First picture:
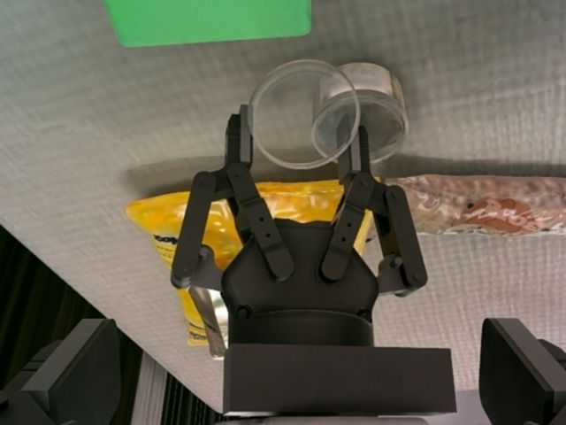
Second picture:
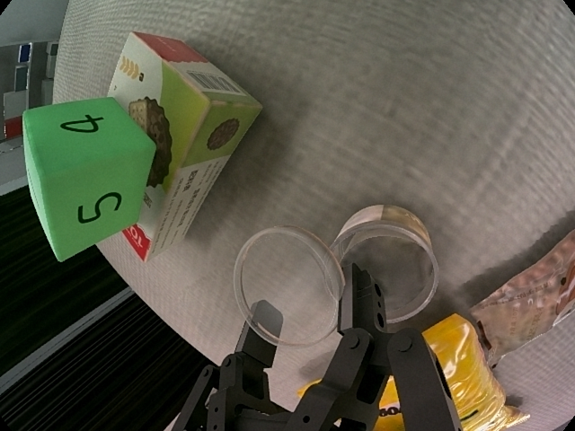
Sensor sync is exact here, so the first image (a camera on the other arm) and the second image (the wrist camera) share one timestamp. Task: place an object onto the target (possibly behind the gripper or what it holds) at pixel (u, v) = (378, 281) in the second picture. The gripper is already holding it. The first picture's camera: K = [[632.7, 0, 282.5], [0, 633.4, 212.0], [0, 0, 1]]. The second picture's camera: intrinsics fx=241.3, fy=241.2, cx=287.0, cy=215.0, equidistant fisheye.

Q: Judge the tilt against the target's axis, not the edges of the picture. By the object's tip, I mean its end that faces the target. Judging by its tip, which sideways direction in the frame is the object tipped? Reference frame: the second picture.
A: Right
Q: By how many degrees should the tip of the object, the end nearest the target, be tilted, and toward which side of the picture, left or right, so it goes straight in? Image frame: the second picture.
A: 14° to the left
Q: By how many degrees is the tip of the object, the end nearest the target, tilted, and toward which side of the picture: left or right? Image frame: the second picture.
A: 14° to the right
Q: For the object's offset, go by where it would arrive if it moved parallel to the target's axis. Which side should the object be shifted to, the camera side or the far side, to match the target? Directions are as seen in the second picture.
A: The camera side, 17.7 mm.
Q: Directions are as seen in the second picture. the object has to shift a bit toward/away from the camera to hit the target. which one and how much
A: toward, 17.7 mm
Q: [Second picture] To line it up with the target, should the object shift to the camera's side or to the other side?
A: the camera's side
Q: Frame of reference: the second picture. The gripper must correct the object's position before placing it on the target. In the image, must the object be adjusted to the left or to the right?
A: To the right
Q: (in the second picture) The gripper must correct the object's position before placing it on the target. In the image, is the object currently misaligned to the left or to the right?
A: To the left
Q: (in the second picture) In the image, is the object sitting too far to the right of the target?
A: No
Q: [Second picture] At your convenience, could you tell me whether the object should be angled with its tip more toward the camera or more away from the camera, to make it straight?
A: Toward
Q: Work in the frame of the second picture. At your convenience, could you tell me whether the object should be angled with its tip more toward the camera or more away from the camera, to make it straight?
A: Toward
